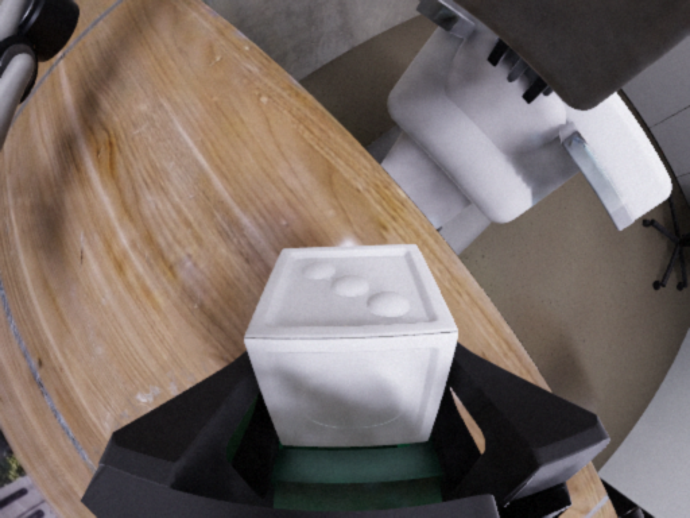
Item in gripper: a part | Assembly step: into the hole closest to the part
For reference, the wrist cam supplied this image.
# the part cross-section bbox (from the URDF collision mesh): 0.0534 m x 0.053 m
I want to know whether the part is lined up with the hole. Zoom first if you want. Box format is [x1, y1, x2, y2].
[210, 208, 520, 518]
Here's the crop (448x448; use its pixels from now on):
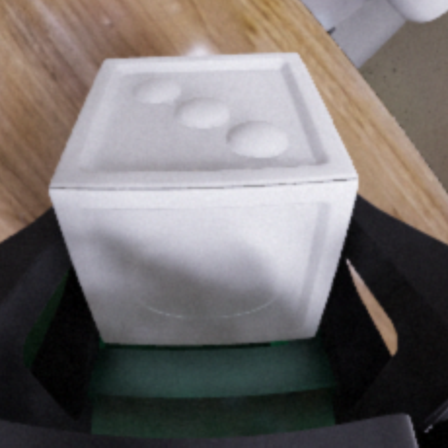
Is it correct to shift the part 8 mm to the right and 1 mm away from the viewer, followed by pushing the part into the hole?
No. That move goes the wrong way. Tilt the part's rear end 8 degrees away from the viewer, pivoting on its leading end. Move the part 8 mm to the left and 1 mm away from the viewer. Then push it straight in.
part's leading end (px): [207, 265]
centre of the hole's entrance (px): [181, 274]
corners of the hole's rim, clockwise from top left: [105, 218], [264, 215], [290, 344], [69, 345]
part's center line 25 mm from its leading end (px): [205, 203]
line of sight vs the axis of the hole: 45 degrees
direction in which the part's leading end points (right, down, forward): [0.04, 0.90, 0.44]
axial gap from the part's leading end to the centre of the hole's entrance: 4 mm
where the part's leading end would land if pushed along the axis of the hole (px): [207, 274]
